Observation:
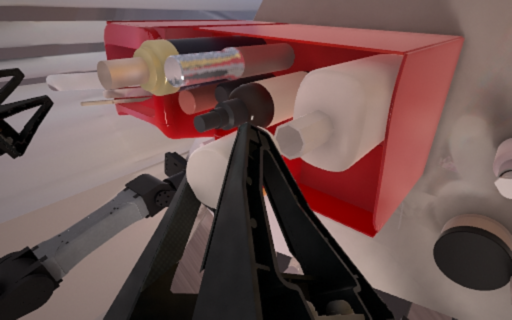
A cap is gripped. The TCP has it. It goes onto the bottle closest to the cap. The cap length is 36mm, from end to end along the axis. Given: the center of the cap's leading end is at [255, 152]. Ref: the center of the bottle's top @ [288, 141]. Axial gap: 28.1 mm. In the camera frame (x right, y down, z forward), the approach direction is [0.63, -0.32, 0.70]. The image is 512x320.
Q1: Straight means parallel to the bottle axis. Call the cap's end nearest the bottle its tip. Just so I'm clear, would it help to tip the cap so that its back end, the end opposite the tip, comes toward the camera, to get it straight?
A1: No
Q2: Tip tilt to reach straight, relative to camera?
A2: 13° toward the camera.
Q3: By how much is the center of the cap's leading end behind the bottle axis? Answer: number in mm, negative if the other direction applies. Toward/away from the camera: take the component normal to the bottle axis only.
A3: -2
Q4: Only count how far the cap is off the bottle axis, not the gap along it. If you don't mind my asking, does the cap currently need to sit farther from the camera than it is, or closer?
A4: farther
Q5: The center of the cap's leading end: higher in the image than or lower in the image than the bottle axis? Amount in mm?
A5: 2 mm higher
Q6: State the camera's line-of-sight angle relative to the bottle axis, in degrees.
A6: 39
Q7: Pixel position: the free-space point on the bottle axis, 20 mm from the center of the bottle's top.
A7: [266, 152]
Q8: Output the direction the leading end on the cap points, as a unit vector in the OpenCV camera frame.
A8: [0.45, -0.30, 0.84]
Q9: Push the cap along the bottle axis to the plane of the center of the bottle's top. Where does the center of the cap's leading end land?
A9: [289, 136]
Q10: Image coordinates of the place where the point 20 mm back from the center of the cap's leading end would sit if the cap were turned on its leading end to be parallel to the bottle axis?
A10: [225, 167]
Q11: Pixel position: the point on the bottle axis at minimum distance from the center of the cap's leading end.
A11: [255, 158]
